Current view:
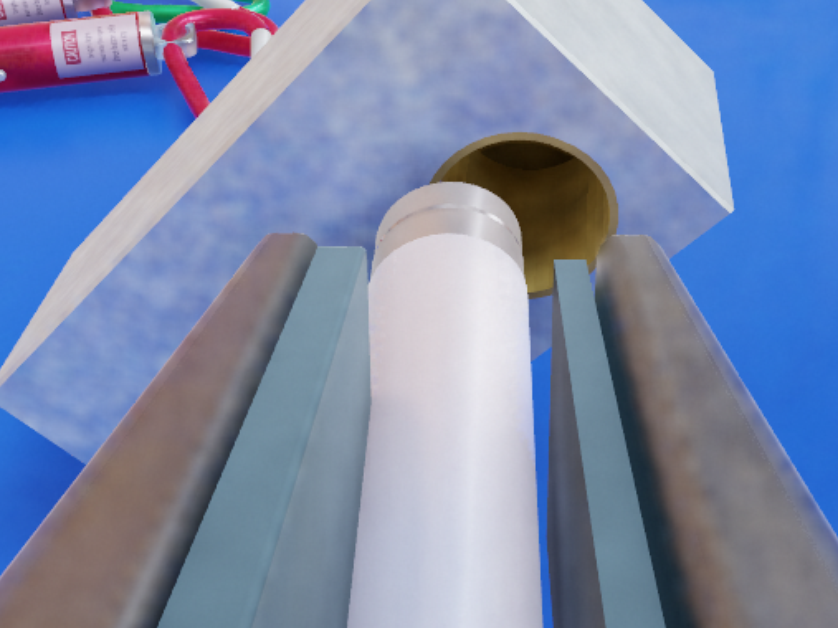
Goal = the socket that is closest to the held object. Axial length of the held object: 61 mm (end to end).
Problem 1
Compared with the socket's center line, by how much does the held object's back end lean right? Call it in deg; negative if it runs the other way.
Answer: +4

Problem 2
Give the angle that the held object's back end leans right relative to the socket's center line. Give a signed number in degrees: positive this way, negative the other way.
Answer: +4

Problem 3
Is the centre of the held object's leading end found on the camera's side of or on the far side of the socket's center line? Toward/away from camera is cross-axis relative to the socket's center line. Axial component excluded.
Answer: Camera's side

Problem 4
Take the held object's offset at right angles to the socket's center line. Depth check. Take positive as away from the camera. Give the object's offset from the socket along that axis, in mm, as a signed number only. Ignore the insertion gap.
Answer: -3.8

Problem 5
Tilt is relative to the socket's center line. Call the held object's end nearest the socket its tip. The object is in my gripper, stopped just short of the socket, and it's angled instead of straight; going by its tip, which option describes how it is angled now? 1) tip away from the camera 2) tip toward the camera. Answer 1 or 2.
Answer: 2

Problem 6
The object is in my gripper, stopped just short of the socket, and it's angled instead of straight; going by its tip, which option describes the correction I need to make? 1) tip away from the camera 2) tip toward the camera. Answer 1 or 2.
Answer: 1

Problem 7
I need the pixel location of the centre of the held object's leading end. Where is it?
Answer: (449,232)

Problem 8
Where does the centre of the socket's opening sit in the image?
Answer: (518,219)

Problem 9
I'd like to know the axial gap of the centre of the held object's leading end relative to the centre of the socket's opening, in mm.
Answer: 9.8

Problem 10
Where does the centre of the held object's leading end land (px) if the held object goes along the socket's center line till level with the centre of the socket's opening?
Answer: (460,174)
